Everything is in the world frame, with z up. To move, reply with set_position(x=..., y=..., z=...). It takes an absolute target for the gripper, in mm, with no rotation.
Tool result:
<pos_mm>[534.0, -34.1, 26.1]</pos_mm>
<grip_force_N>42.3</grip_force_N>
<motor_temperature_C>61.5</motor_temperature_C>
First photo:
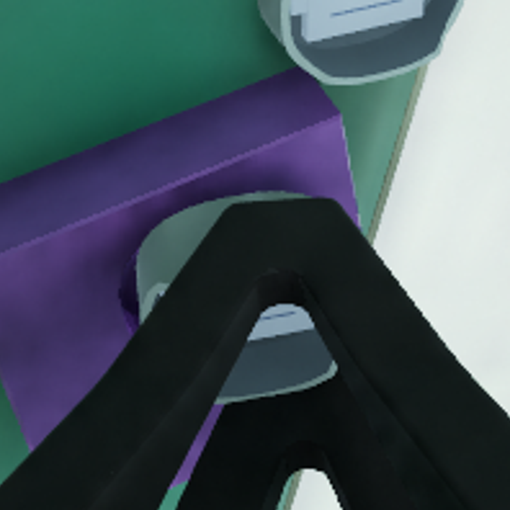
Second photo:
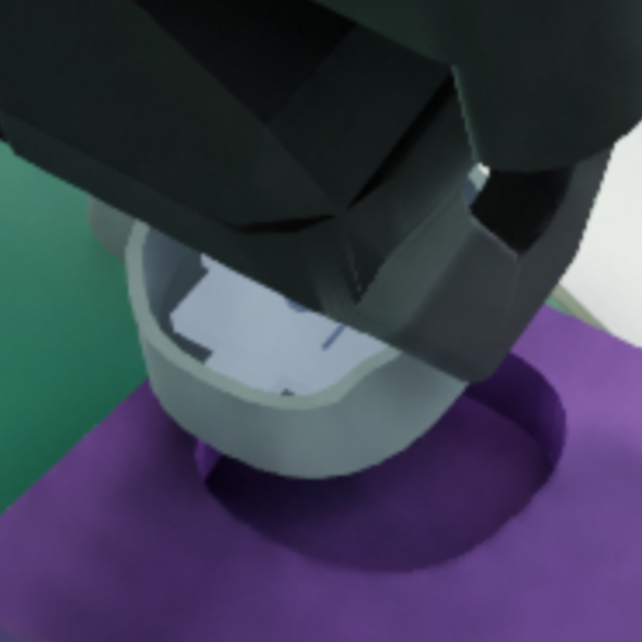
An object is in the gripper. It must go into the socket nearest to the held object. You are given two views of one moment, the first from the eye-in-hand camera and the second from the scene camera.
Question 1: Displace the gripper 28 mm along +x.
set_position(x=562.0, y=-34.1, z=26.1)

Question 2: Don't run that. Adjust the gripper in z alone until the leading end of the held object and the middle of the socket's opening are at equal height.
set_position(x=534.0, y=-34.1, z=20.1)
